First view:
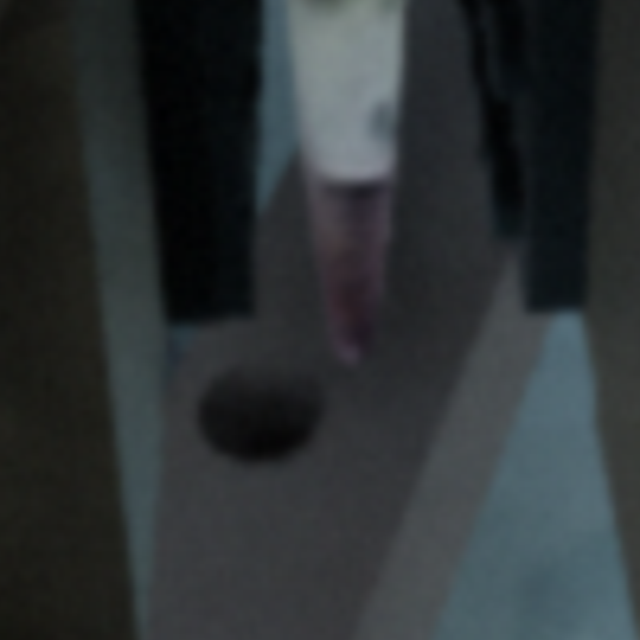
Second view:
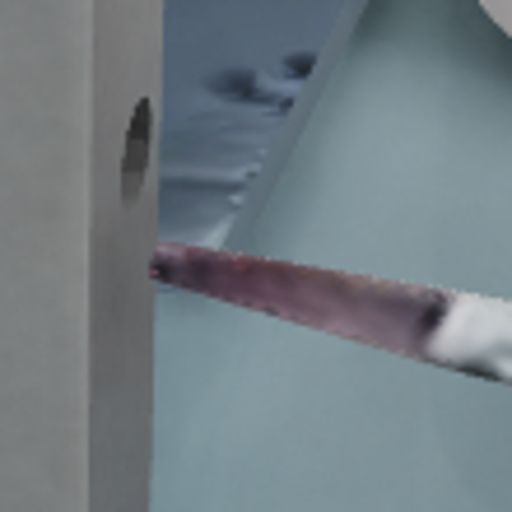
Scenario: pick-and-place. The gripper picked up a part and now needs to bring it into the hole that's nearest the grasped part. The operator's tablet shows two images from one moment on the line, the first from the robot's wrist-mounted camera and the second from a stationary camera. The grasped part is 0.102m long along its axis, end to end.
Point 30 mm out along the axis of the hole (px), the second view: (470, 207)
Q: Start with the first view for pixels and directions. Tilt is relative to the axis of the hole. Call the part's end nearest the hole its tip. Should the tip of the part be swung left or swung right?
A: It should be swung right.
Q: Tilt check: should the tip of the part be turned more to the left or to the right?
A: right
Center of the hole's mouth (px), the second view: (136, 155)
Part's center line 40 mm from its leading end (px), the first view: (346, 30)
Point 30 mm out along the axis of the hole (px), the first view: (199, 191)
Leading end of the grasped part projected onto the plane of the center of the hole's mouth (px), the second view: (116, 253)
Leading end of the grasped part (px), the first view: (352, 345)
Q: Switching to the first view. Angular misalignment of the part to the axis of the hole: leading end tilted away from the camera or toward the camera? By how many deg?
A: Away, 2°
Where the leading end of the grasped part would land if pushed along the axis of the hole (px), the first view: (357, 368)
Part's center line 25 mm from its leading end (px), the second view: (431, 325)
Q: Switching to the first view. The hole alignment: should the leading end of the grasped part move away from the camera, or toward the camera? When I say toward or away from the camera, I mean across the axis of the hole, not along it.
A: Toward
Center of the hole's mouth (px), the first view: (260, 408)
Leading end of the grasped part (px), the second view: (157, 259)
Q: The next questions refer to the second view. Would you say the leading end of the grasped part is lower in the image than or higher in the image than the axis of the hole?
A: Lower
